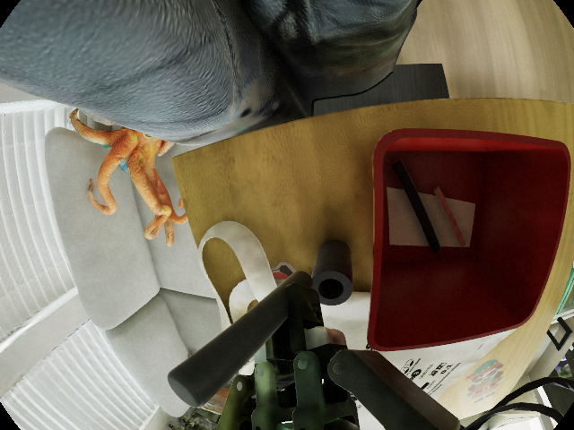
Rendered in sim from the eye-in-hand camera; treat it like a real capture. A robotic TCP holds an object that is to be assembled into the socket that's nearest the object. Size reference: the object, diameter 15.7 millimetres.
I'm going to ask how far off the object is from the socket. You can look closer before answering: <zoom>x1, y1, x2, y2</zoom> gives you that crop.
<zoom>230, 200, 380, 350</zoom>
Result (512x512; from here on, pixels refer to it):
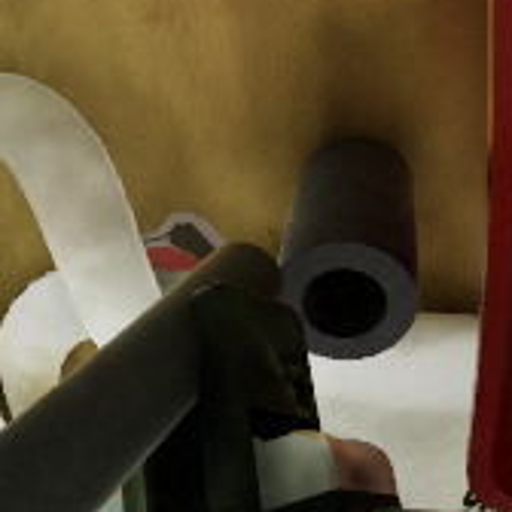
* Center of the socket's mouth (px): (343, 304)
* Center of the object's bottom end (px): (247, 276)
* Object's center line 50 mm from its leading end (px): (118, 405)
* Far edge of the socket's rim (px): (335, 337)
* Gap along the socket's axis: 15.0 mm
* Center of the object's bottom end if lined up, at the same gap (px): (338, 347)
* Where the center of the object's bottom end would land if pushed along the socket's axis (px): (259, 237)
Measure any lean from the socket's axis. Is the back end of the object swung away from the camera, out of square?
No
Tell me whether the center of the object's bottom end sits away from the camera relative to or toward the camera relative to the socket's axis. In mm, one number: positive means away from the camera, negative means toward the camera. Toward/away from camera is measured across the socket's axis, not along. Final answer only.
-13.2
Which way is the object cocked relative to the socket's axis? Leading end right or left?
Right
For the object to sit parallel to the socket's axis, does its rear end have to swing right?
Yes
